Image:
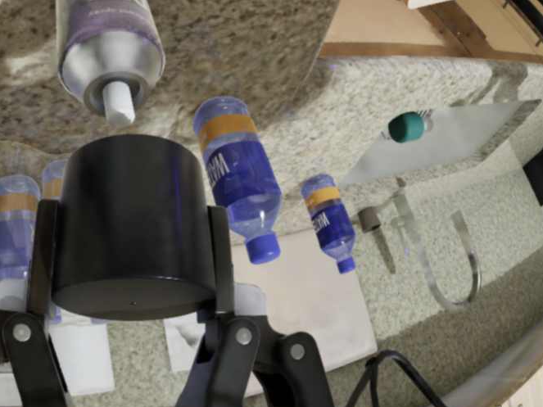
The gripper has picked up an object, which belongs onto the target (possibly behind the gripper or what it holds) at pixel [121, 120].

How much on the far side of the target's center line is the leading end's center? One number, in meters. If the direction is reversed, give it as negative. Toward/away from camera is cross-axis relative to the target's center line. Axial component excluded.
-0.0025
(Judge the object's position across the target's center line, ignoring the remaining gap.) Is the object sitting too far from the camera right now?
No
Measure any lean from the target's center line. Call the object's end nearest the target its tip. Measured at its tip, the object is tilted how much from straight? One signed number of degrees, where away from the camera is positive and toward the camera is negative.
+5°
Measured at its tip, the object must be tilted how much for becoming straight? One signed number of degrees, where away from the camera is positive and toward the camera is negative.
-5°
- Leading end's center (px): [132, 179]
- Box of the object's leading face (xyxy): [63, 133, 202, 212]
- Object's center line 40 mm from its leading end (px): [133, 283]
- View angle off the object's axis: 56 degrees
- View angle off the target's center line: 52 degrees
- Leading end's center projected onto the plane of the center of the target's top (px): [121, 116]
